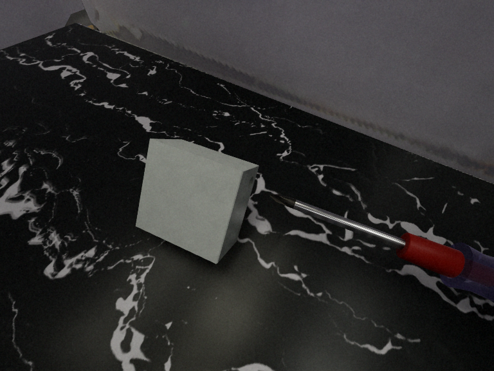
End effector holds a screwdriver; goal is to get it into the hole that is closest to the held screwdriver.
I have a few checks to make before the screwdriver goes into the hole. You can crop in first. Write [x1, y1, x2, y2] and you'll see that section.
[220, 140, 320, 240]
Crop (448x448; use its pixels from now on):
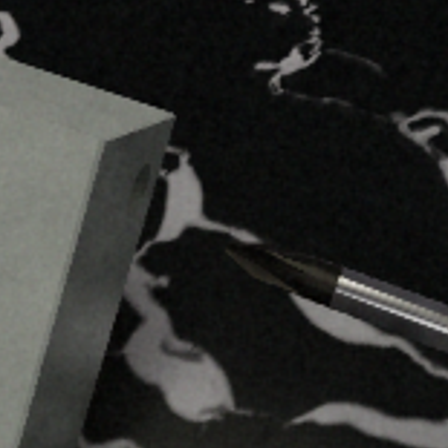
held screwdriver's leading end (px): [227, 247]
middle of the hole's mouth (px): [138, 190]
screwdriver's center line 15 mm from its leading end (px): [329, 285]
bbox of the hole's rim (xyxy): [126, 162, 150, 218]
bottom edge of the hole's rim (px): [128, 219]
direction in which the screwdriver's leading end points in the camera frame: [-0.91, -0.34, 0.25]
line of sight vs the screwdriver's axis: 82°
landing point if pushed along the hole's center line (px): [137, 214]
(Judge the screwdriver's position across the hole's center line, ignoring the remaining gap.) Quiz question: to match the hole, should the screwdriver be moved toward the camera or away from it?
Toward it
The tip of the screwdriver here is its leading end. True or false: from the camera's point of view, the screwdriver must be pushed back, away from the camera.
False
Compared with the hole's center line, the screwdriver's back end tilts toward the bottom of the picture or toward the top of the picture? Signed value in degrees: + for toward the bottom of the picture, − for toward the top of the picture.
1
